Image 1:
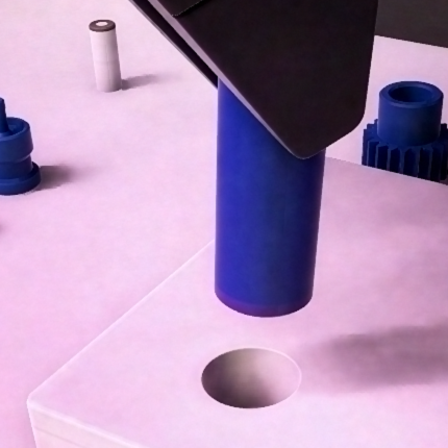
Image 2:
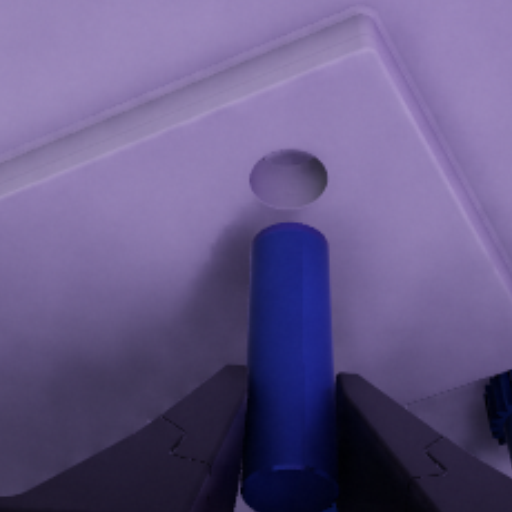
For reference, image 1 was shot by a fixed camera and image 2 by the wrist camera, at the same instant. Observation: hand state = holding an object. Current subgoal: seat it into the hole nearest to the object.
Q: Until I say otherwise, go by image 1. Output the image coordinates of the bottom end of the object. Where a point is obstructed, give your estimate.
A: (263, 291)
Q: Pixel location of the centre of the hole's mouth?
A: (251, 376)
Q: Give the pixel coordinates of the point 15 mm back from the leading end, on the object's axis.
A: (268, 207)
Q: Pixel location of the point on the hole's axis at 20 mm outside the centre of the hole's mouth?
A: (247, 276)
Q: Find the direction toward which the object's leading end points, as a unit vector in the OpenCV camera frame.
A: [-0.05, 0.77, 0.64]
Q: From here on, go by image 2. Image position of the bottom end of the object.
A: (289, 247)
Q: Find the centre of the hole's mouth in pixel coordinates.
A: (288, 180)
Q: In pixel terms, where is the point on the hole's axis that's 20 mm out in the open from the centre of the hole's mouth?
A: (291, 251)
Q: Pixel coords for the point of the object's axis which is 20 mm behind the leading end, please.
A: (289, 334)
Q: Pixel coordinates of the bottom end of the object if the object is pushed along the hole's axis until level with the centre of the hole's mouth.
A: (288, 190)
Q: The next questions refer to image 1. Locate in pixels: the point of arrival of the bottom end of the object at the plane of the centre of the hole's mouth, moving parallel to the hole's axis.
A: (265, 371)
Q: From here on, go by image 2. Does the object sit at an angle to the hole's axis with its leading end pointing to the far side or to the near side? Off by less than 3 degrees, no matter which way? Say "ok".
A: Near side
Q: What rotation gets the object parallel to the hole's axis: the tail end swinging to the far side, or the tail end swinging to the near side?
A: Near side
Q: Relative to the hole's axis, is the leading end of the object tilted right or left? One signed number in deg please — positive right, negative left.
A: 1.6
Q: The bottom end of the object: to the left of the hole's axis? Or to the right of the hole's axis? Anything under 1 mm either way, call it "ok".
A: ok
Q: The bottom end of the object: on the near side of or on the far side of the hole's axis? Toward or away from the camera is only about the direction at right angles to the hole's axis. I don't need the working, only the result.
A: Far side
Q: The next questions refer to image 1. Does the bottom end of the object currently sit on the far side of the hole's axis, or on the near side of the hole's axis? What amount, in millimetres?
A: Far side, 1.4 mm
